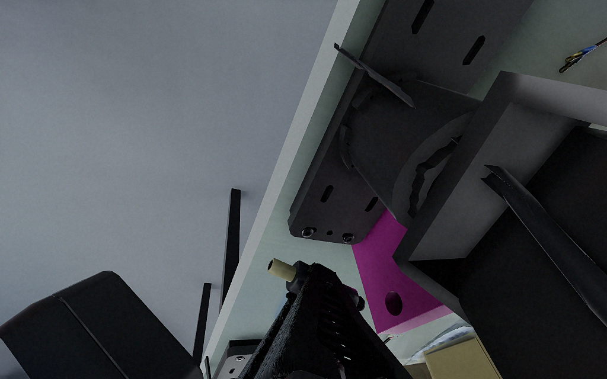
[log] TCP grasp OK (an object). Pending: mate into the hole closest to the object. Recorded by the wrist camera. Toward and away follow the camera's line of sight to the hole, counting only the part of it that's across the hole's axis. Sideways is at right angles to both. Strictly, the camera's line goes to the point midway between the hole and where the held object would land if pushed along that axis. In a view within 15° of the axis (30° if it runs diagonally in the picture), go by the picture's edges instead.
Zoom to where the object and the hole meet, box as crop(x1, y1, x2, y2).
crop(330, 270, 430, 370)
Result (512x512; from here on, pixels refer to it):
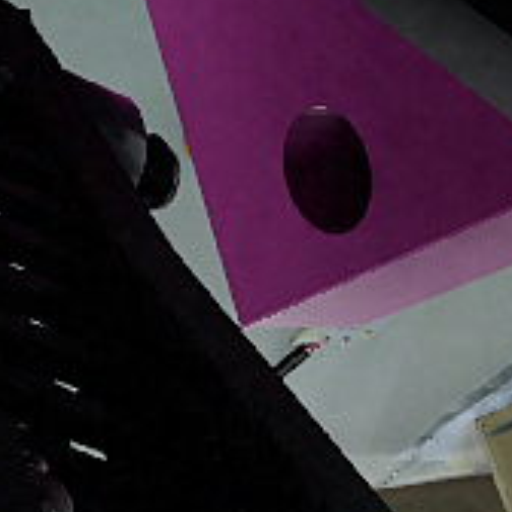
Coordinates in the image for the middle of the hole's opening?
(325, 169)
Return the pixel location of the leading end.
(159, 178)
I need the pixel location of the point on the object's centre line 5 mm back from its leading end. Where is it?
(129, 165)
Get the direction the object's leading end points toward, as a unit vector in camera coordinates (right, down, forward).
[0.84, 0.47, 0.26]
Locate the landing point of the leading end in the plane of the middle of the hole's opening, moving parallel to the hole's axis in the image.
(327, 184)
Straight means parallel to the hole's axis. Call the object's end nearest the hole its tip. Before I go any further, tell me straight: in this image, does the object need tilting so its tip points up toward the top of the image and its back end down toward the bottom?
Yes
